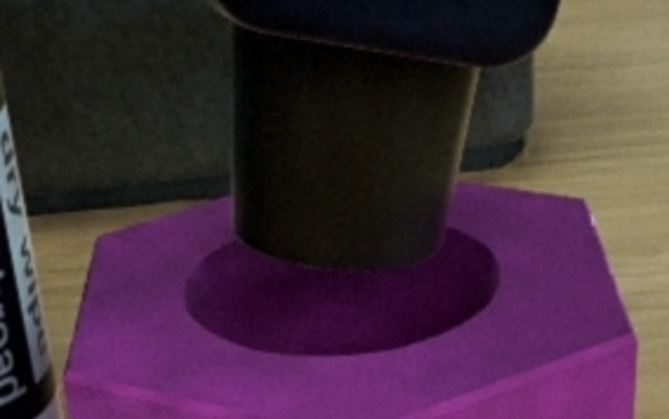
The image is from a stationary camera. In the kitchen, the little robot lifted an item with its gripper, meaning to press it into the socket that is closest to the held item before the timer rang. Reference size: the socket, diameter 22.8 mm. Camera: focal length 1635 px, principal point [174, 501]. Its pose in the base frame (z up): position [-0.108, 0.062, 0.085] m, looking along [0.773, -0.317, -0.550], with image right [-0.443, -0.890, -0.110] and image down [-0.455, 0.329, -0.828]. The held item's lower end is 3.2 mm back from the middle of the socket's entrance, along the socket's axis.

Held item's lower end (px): [336, 236]
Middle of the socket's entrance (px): [340, 279]
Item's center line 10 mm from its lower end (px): [350, 97]
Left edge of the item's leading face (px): [230, 229]
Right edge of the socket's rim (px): [500, 267]
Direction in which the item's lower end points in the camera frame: [-0.05, 0.88, 0.47]
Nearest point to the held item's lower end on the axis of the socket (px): [337, 239]
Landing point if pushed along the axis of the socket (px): [339, 277]

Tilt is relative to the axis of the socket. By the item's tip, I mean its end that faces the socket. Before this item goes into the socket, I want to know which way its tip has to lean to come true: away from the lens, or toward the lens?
Away from the lens

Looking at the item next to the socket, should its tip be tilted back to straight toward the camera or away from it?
Its tip should be tilted back away from the camera.

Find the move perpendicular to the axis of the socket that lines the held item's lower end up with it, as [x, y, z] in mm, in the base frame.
[-0.4, 0.2, 0.0]

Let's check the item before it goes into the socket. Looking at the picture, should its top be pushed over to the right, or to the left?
Left

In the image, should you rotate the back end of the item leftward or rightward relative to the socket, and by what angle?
Leftward, 9°

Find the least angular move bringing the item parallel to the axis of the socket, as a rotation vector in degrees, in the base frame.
[-11, -1, 0]
